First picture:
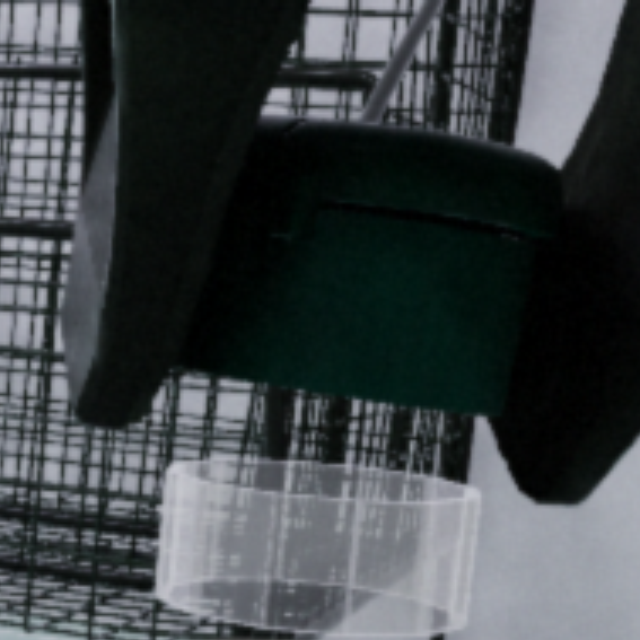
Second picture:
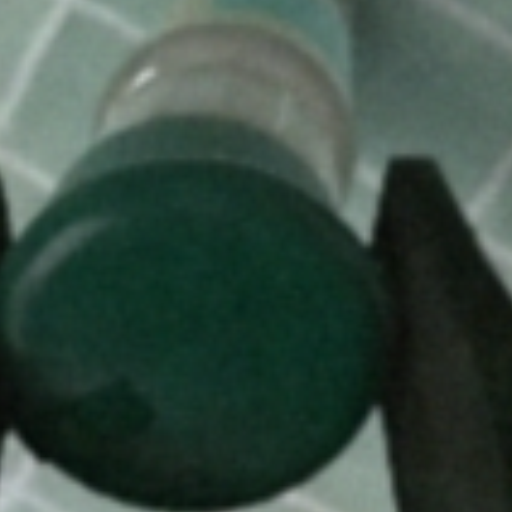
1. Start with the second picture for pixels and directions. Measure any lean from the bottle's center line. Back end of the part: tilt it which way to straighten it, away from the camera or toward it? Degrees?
Away from the camera, 1.8°

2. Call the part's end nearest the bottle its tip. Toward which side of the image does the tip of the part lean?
Left

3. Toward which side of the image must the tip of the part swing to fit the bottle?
Right

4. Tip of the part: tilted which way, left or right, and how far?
4.7° to the left
